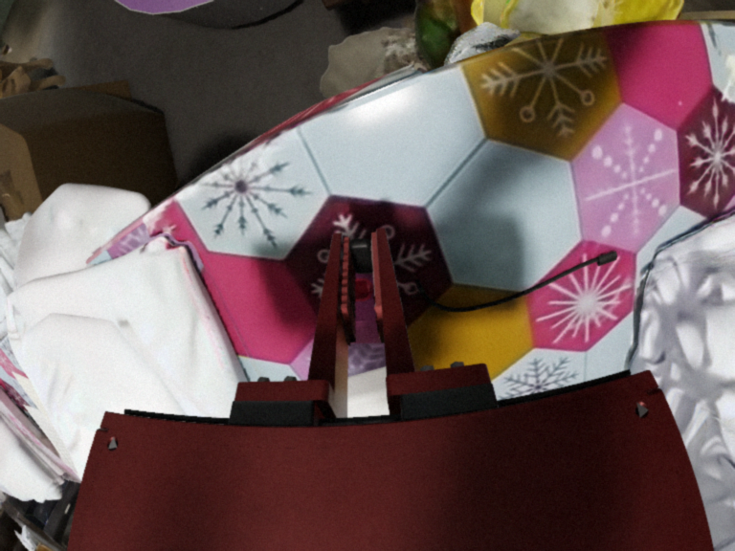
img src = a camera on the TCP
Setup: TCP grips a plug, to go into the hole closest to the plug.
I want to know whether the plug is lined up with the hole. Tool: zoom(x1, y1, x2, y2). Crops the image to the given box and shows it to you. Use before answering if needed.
zoom(310, 220, 420, 330)
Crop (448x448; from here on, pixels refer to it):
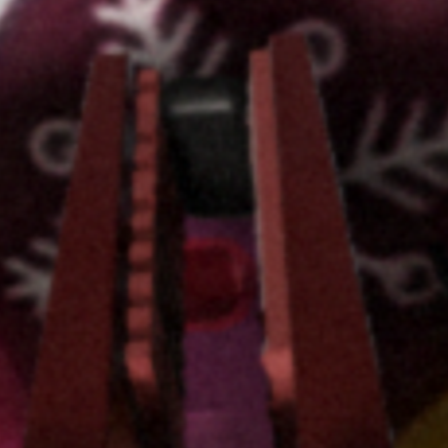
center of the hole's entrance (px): [182, 285]
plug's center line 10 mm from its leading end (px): [213, 147]
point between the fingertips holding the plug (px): [212, 128]
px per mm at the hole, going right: 8.3
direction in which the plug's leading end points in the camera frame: [0.12, 0.63, 0.77]
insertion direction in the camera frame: [0.22, 0.56, 0.80]
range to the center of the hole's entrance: 16.5 cm
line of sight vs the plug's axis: 41°
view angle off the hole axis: 35°
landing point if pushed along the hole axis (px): [244, 257]
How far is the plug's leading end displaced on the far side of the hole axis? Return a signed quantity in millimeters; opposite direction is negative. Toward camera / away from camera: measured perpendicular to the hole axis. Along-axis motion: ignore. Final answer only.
+0.2
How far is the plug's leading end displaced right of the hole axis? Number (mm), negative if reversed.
+8.1
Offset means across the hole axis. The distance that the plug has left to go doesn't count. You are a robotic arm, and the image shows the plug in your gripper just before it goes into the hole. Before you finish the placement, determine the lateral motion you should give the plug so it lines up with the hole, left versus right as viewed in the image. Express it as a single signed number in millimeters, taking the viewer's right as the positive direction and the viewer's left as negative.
-8.1 mm
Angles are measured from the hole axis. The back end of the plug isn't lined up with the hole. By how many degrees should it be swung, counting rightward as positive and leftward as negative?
-7°
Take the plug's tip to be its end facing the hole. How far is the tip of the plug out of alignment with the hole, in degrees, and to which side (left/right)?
7 degrees, left
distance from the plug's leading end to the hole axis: 8.1 mm
